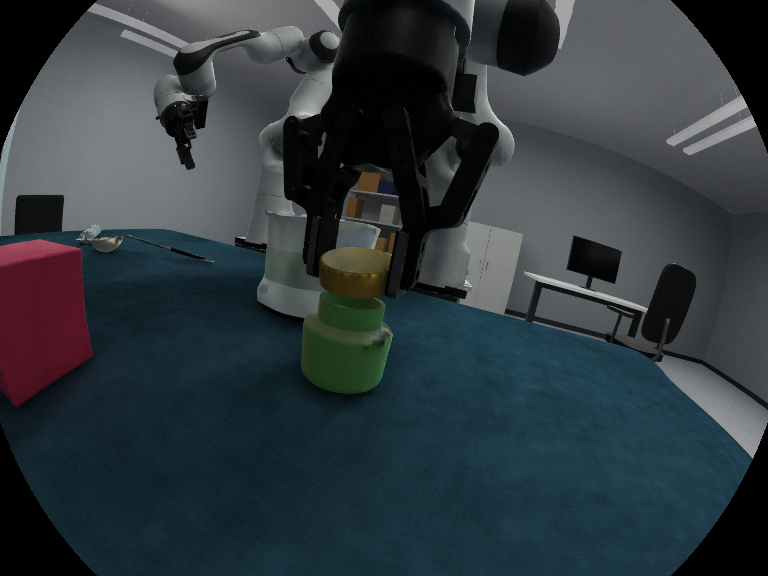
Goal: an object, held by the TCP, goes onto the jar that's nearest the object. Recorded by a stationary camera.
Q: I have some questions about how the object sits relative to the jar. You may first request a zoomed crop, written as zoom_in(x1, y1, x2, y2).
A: zoom_in(260, 220, 400, 360)
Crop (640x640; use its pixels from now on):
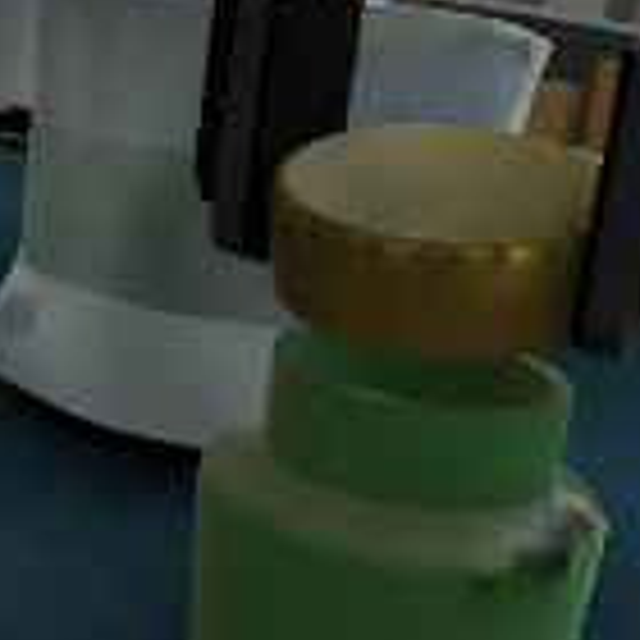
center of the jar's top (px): [424, 364]
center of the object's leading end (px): [444, 280]
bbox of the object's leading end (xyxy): [272, 216, 616, 361]
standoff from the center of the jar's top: 12 mm
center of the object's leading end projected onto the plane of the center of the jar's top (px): [430, 364]
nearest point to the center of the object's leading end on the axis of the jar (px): [438, 279]
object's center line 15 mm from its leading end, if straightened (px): [463, 171]
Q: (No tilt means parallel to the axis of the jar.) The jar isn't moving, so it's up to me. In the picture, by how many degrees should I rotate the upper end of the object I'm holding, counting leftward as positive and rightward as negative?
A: -5.7°
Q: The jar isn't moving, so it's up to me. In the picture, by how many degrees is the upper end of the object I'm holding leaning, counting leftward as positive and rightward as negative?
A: 5.7°
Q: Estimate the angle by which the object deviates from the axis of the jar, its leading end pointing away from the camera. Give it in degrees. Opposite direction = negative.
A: +13.4
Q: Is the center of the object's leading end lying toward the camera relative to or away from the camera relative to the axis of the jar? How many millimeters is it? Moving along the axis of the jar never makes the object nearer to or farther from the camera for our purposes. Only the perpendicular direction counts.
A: Hard to tell from this view: probably between 4 mm toward and 7 mm away. I'd look again from closer, or from another side.
